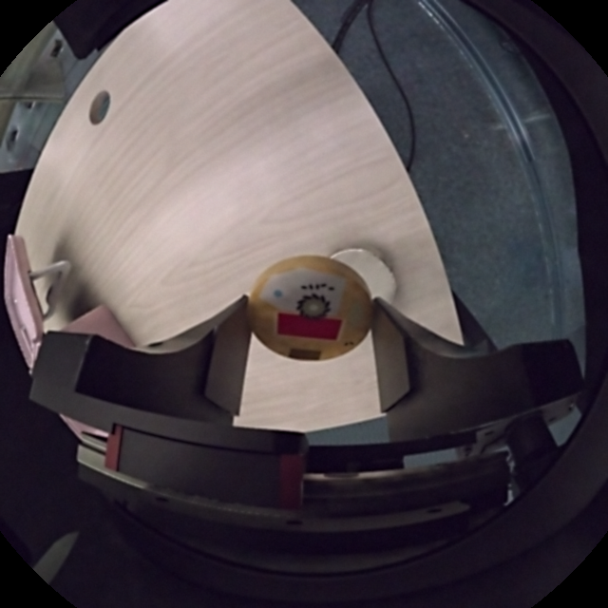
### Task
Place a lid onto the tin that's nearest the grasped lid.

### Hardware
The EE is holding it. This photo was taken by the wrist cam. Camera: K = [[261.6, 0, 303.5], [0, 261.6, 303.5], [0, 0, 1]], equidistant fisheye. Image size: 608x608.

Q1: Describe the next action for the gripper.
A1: Swing the lid's back end 11° to the left and 12° nearer to the camera, pivoting on its leading end. Shift the lid 26.2 mm to the right and 7.9 mm further from the camera. Then slide it straight on.
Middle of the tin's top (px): (355, 288)
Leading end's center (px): (310, 310)
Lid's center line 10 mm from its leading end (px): (309, 322)
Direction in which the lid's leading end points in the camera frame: [0.04, -0.62, 0.78]
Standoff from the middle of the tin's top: 69.9 mm
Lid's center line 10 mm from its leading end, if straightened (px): (306, 318)
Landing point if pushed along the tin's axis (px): (326, 272)
